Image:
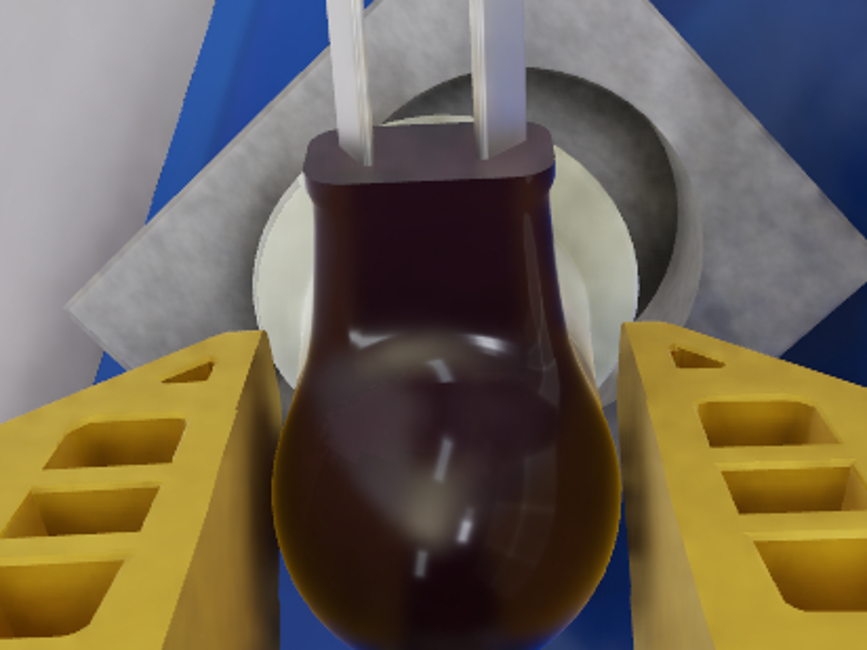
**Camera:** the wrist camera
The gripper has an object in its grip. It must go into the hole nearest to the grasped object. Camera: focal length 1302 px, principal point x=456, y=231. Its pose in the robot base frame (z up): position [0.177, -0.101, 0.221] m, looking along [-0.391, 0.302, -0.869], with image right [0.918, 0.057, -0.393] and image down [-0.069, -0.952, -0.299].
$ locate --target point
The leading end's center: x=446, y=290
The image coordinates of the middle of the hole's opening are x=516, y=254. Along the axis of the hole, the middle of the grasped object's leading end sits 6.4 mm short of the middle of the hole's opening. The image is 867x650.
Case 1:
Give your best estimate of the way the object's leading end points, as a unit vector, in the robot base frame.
[-0.33, 0.69, -0.64]
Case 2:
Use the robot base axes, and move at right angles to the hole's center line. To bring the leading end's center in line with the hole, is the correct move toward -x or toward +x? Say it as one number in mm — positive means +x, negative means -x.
9
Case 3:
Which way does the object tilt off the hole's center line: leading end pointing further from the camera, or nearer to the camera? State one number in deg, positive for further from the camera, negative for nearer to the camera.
-12.7
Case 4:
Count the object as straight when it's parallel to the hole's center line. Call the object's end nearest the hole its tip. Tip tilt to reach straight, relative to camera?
12.7° away from the camera.
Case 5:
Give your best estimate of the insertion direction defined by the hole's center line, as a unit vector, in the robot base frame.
[-0.36, 0.52, -0.77]
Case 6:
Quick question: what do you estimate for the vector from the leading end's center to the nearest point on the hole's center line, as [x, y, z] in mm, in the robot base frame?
[9.0, 3.2, -2.1]
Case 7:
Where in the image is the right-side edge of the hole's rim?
x=703, y=242
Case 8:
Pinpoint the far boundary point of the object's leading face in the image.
x=458, y=446
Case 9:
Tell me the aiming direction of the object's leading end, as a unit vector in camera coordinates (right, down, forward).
[-0.01, -0.44, 0.90]
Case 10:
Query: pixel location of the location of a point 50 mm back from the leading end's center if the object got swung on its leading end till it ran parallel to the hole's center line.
x=440, y=444
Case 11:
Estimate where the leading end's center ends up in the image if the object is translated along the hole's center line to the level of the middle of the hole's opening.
x=446, y=276
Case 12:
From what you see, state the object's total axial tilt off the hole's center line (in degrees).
12.7°
